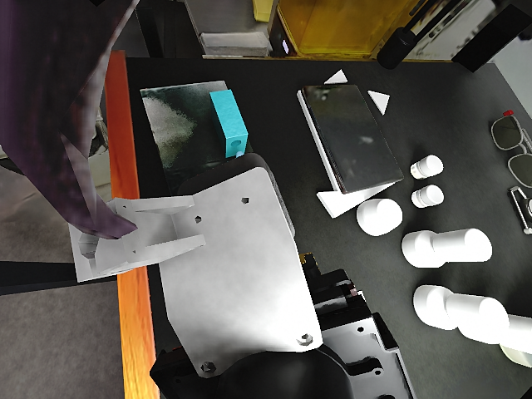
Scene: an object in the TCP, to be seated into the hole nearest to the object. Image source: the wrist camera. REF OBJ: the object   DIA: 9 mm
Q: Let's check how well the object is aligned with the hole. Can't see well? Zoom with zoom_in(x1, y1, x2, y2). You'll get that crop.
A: zoom_in(180, 90, 280, 190)
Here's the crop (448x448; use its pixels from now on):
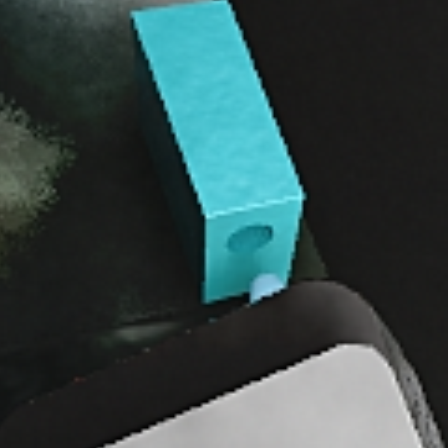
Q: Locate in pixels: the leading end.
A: (263, 282)
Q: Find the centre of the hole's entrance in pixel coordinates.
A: (250, 238)
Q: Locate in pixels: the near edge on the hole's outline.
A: (245, 226)
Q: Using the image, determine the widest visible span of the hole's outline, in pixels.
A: 49 px
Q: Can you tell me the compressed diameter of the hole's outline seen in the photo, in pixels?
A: 25 px
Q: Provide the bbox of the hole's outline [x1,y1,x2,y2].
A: [226, 224, 273, 252]
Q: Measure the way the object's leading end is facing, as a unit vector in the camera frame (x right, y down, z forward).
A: [-0.35, -0.92, 0.19]
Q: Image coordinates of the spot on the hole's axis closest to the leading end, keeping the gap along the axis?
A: (263, 275)
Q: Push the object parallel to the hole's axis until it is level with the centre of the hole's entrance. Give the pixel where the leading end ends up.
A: (250, 246)
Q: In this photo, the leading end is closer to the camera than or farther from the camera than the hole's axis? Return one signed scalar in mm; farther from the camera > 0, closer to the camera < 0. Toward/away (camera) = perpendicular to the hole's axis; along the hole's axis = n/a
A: 3.1
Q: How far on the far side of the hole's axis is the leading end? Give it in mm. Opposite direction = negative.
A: 3.1
